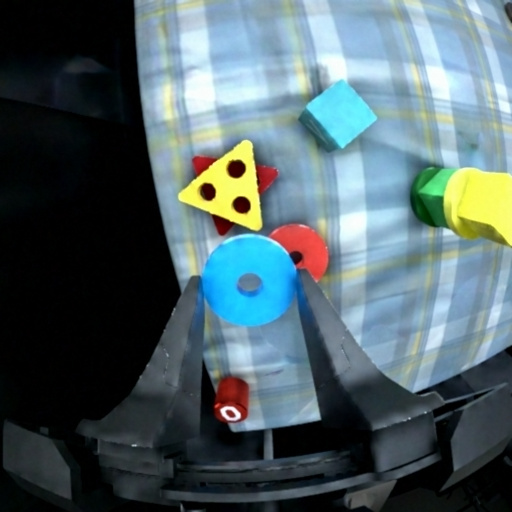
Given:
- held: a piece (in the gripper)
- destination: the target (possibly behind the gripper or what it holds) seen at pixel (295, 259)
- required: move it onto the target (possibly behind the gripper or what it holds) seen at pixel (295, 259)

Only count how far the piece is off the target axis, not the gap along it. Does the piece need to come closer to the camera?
No.
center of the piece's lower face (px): x=249, y=279
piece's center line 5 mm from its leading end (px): x=249, y=283
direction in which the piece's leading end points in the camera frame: [-0.05, -0.28, 0.96]
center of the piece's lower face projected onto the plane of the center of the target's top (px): x=251, y=254
